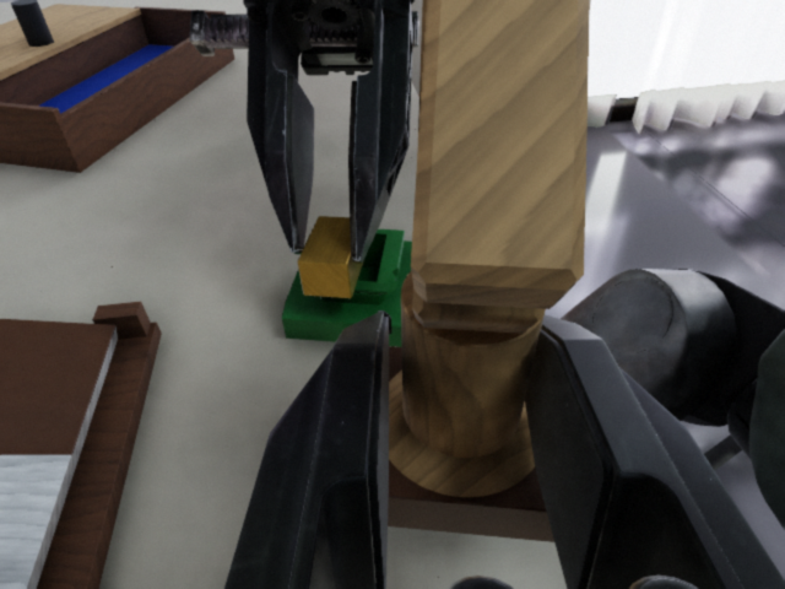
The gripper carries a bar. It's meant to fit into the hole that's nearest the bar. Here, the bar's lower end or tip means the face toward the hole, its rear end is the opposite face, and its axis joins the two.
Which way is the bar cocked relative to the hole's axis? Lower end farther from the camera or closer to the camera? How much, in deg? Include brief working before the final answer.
Lower end at (336, 273)
10 mm back along its center line: (333, 248)
If it were straight, that would be at (334, 249)
The difference has a component of 0.4 px farther from the camera
At about 1.86 px/mm, that's 0.4 / 1.86 = 0.2 mm
Its rear end leans asin(0.2 / 10) = 1° that way, so its lower end points closer to the camera
Answer: Closer, 1°
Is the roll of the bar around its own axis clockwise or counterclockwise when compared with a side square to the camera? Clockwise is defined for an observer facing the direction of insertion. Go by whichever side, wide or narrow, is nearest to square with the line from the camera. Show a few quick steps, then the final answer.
Across its lower end, its midline runs from (313, 271) to (360, 274)
Square to the camera, that would run from (312, 276) to (360, 269)
So it's rolled about 18° clockwise
Answer: Clockwise
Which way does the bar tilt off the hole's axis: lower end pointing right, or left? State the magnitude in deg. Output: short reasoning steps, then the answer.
Lower end at (336, 273)
10 mm back along its center line: (333, 248)
If it were straight, that would be at (334, 249)
The difference has a component of 0.7 px left
At about 3.12 px/mm, that's 0.7 / 3.12 = 0.2 mm
Its rear end leans asin(0.2 / 10) = 1° that way, so its lower end points right
Answer: Right, 1°
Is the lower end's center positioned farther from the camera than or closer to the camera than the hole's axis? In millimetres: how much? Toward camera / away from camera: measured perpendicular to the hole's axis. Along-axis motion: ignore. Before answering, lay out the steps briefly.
Lower end at (336, 273), hole at (357, 255)
Gap along the axis ≈ 1.9 mm
Pushed straight in, it lands at (337, 277)
Its miss has a component of 20.1 px closer to the camera
Scale that way ≈ 1.81 px/mm
Offset = 20.1 / 1.81 = 11.1 mm
Answer: Closer, 11.1 mm
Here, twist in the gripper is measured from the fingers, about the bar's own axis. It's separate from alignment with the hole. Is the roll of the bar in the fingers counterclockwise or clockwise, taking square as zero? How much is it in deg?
Clockwise, 3°
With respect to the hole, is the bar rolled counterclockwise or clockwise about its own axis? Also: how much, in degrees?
Clockwise, 2°
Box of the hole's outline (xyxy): [325, 231, 387, 282]
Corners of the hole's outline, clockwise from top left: (340, 231), (387, 233), (377, 282), (325, 278)
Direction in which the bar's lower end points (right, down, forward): [0.04, 0.76, 0.65]
